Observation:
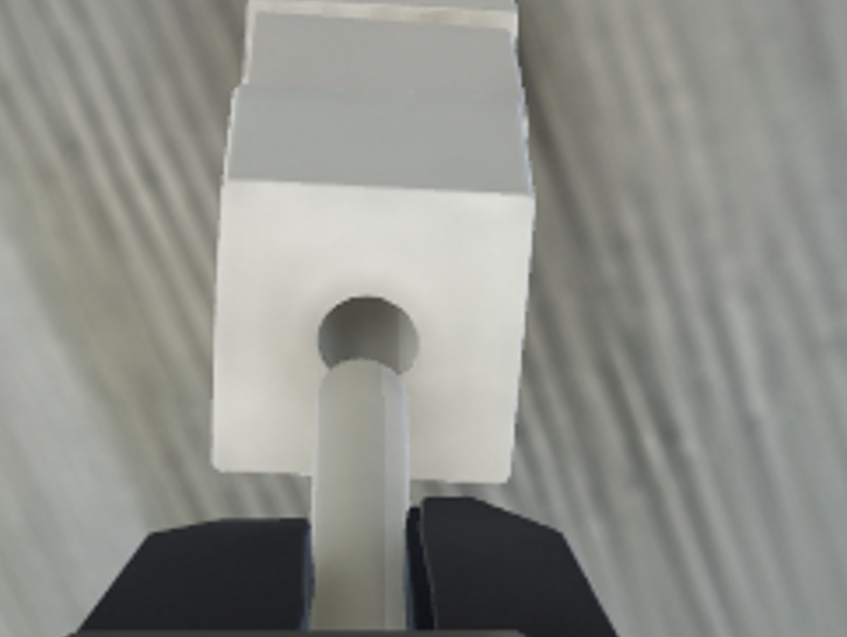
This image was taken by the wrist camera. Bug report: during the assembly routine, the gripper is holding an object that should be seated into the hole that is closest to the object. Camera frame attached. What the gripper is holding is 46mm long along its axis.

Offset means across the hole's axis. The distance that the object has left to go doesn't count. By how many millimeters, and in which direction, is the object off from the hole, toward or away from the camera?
4.7 mm away from the camera
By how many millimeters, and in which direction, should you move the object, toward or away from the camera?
4.7 mm toward the camera
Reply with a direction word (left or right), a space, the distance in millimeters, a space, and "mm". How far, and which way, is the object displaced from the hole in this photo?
left 0.7 mm
